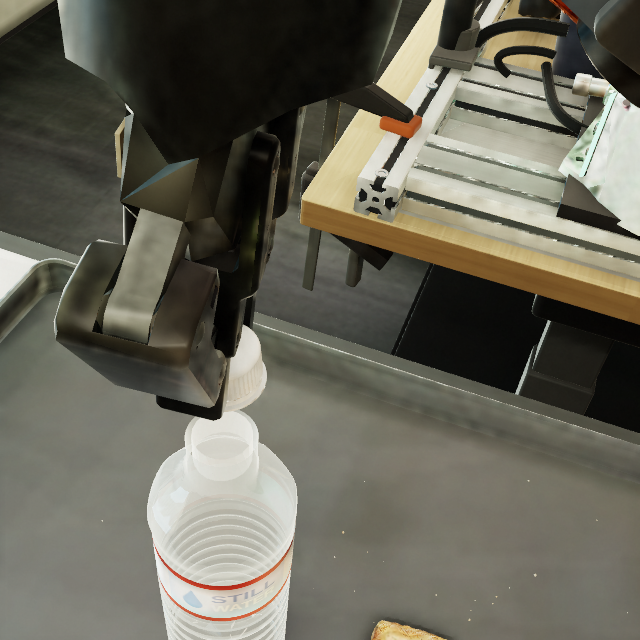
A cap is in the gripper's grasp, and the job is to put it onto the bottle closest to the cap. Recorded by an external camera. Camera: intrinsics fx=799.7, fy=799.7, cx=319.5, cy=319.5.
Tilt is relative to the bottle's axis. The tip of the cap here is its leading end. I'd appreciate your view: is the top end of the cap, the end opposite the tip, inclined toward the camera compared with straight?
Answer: Yes

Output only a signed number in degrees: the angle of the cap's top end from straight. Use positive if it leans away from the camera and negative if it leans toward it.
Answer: -2

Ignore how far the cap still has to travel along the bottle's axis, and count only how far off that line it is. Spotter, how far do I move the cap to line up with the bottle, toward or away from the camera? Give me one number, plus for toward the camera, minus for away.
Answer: +1 mm

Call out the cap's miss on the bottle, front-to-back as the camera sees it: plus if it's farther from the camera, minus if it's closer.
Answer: +1 mm

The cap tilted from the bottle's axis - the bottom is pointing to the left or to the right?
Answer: right

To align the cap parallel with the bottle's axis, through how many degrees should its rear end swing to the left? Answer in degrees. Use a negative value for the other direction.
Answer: -6

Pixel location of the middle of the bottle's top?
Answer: [222, 433]

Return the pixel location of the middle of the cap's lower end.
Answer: [226, 379]

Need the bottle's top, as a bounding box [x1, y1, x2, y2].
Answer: [191, 409, 253, 459]

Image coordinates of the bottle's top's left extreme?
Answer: [191, 434]

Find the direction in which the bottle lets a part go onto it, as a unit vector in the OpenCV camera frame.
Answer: [-0.07, 0.70, 0.71]

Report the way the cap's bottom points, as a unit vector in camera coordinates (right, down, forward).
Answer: [0.02, 0.67, 0.74]

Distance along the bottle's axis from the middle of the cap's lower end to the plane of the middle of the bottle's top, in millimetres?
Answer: 28 mm
